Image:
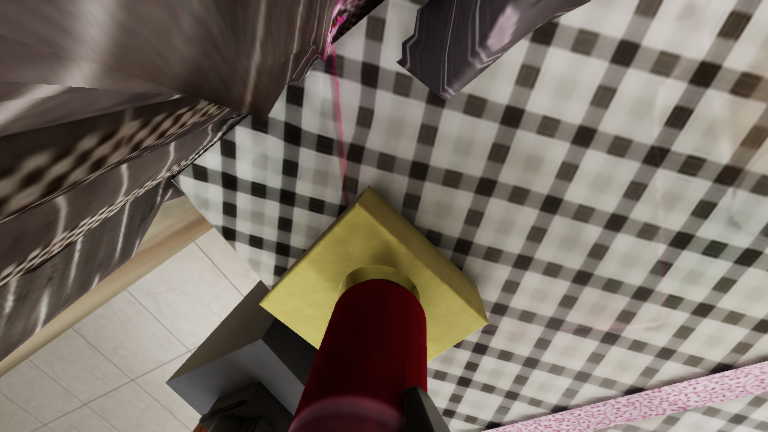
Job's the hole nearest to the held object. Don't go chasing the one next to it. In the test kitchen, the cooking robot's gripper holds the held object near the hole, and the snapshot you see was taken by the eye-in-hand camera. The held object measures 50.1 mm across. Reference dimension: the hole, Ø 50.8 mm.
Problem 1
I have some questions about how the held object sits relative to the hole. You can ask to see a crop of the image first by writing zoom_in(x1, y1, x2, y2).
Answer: zoom_in(230, 142, 520, 432)
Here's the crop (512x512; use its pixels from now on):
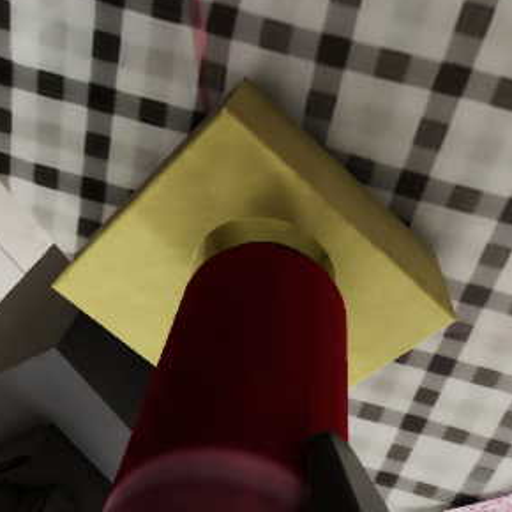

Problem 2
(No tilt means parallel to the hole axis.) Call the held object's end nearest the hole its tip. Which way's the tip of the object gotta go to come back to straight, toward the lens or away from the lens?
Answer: Toward

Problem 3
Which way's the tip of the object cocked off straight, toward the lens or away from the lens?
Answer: Away

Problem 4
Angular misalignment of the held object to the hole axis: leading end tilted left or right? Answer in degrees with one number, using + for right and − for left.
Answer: 0

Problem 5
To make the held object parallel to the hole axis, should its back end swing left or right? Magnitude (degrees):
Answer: 0°

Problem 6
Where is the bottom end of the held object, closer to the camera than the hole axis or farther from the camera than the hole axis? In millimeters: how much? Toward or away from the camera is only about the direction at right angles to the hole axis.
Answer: Closer, 2.4 mm

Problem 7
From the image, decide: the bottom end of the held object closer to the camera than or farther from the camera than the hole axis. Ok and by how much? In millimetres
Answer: Closer, 2.4 mm
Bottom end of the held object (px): [265, 304]
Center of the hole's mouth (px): [262, 280]
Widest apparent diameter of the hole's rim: 148 px
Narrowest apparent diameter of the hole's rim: 119 px
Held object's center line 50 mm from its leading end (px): [242, 437]
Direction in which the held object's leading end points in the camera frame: [0.09, -0.22, 0.97]
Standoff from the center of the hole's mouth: 13.8 mm
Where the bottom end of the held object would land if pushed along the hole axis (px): [270, 276]
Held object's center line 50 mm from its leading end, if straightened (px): [236, 462]
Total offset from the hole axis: 3.4 mm
